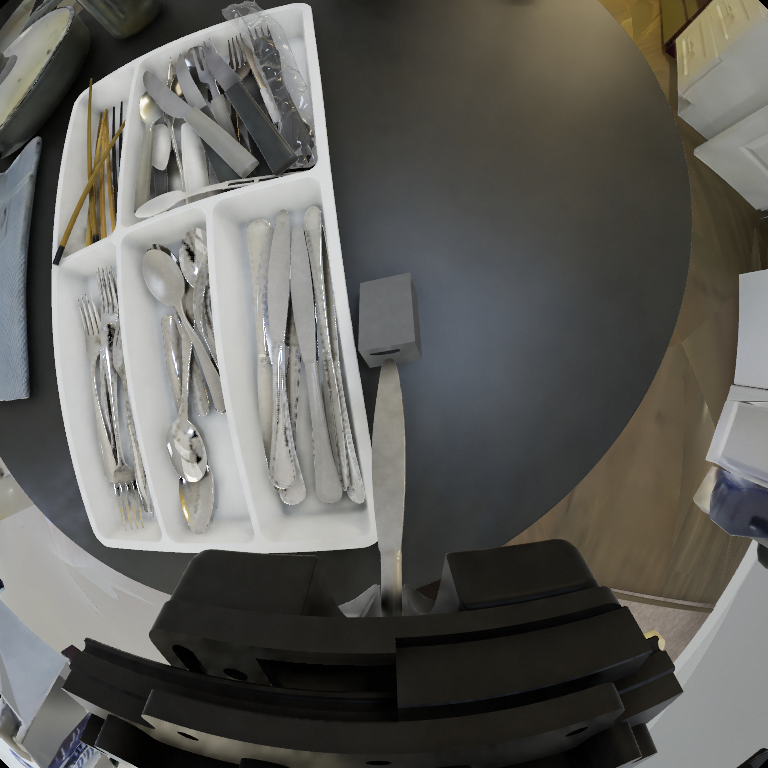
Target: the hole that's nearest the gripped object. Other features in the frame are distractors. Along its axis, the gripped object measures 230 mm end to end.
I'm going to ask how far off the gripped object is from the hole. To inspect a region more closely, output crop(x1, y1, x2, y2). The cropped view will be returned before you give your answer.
crop(330, 330, 450, 450)
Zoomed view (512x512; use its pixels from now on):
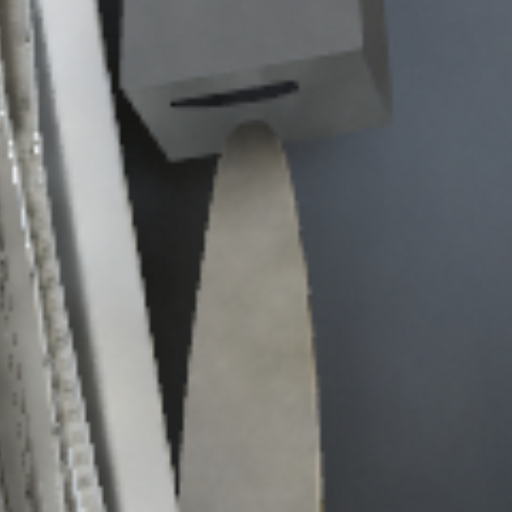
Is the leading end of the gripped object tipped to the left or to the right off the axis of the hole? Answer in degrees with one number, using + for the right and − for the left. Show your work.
Leading end at (250, 121)
50 mm back along its center line: (255, 435)
If it were straight, that would be at (259, 458)
The difference has a component of 3.2 px to the left
At about 7.99 px/mm, that's 3.2 / 7.99 = 0.4 mm
Its tail end leans asin(0.4 / 50) = 0° that way
Final answer: 0
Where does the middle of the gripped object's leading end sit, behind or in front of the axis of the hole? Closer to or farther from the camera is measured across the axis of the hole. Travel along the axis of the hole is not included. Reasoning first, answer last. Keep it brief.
Leading end at (250, 121), hole at (235, 97)
Gap along the axis ≈ 2.3 mm
Pushed straight in, it lands at (250, 107)
Its miss has a component of 10.2 px away from the viewer
Scale that way ≈ 3.75 px/mm
Offset = 10.2 / 3.75 = 2.7 mm
Final answer: Behind
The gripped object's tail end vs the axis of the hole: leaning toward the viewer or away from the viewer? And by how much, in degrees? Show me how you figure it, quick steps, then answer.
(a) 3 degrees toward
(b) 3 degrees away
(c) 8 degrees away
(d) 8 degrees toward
Leading end at (250, 121)
50 mm back along its center line: (255, 435)
If it were straight, that would be at (259, 458)
The difference has a component of 19.4 px toward the viewer
At about 2.65 px/mm, that's 19.4 / 2.65 = 7.3 mm
Its tail end leans asin(7.3 / 50) = 8° that way, so its leading end points away from the viewer
Final answer: d
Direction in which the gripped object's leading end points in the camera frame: [-0.01, -0.81, 0.58]
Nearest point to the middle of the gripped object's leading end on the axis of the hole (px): (236, 111)
